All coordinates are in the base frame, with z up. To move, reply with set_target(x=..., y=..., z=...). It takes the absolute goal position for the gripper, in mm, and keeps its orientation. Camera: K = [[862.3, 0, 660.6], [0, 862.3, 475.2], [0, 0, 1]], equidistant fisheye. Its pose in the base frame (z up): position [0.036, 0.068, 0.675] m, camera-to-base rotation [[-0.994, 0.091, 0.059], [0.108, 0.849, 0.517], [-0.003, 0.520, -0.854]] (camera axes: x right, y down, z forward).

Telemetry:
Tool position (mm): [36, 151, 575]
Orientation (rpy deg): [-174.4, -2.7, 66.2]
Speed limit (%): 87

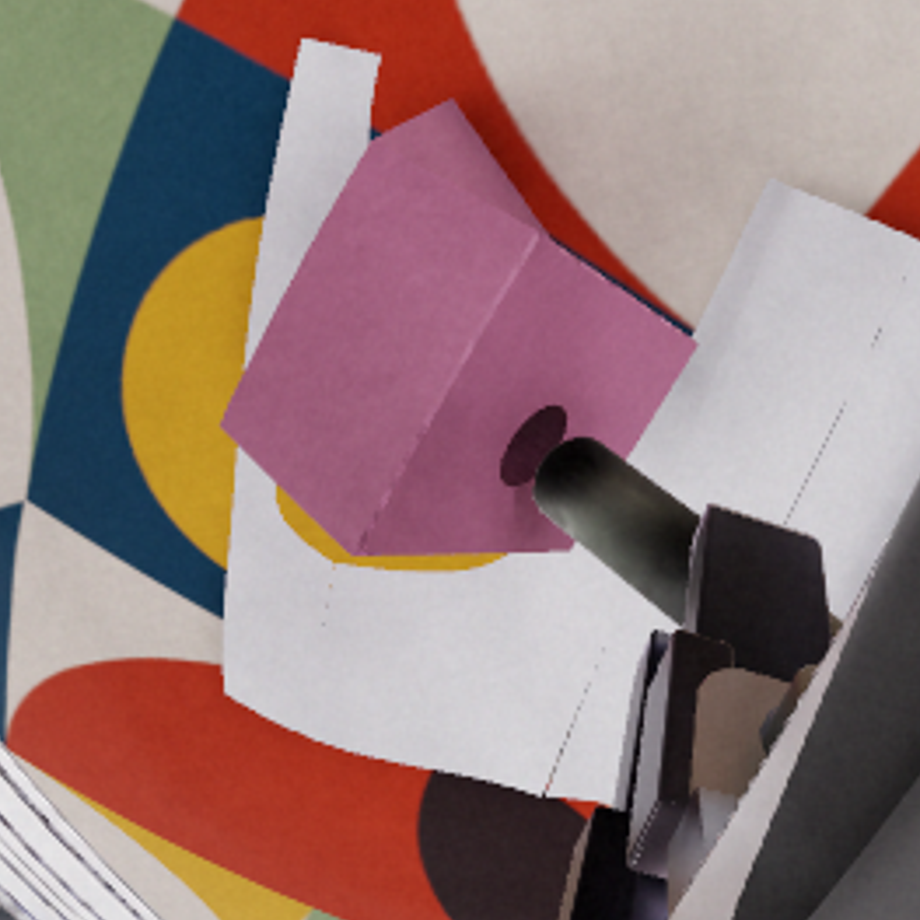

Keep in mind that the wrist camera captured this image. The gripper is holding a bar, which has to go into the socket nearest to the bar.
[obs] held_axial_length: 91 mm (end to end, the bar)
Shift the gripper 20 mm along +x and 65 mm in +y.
set_target(x=56, y=216, z=575)
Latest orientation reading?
[-174.4, -2.7, 66.2]
